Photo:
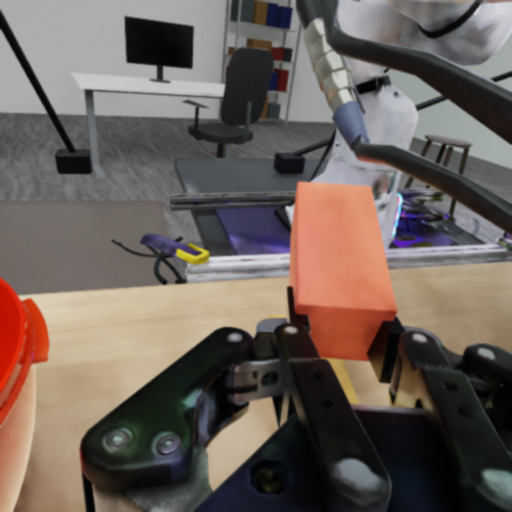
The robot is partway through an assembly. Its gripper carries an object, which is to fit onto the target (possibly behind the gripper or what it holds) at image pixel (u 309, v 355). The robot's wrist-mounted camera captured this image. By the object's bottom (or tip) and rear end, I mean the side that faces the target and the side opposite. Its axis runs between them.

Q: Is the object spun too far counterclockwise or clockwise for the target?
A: Clockwise

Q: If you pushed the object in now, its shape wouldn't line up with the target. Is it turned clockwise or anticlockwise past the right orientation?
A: It's turned clockwise past it.

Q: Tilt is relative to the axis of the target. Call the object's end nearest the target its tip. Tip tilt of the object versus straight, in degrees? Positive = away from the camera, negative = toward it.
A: +17.0°

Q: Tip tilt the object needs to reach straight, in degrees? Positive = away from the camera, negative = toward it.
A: -17.0°
